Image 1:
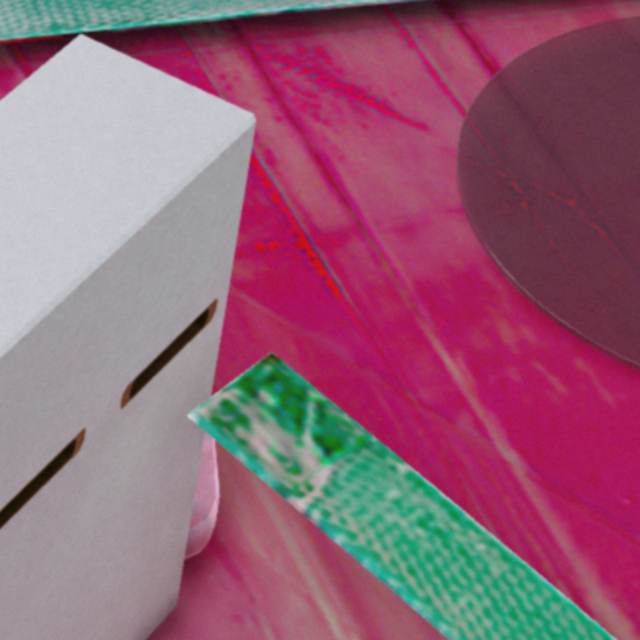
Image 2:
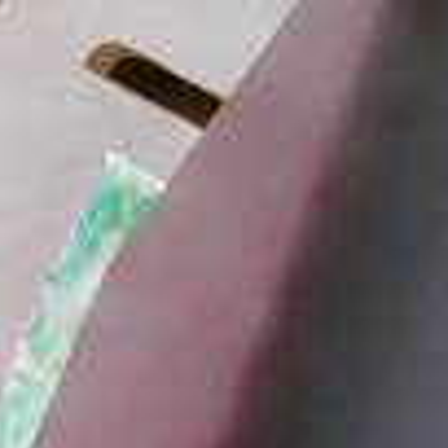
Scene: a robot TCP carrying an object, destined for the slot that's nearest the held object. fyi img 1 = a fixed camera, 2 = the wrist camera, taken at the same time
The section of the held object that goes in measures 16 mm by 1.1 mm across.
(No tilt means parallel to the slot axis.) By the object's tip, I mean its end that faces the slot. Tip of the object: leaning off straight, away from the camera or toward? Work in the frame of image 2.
Toward

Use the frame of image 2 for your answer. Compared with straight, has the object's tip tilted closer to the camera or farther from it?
Closer to the camera.

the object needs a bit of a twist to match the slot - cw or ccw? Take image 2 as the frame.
cw
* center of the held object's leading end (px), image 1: [230, 383]
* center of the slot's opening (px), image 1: [169, 352]
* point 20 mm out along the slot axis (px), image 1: [311, 424]
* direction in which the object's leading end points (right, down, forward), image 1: [-0.69, -0.65, 0.31]
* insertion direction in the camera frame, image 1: [-0.81, -0.44, 0.38]
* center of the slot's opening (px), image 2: [217, 116]
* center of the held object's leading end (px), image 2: [195, 210]
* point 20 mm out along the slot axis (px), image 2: [165, 337]
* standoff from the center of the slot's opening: 9 mm
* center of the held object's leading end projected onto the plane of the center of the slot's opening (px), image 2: [217, 116]
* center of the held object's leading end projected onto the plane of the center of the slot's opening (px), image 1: [169, 352]
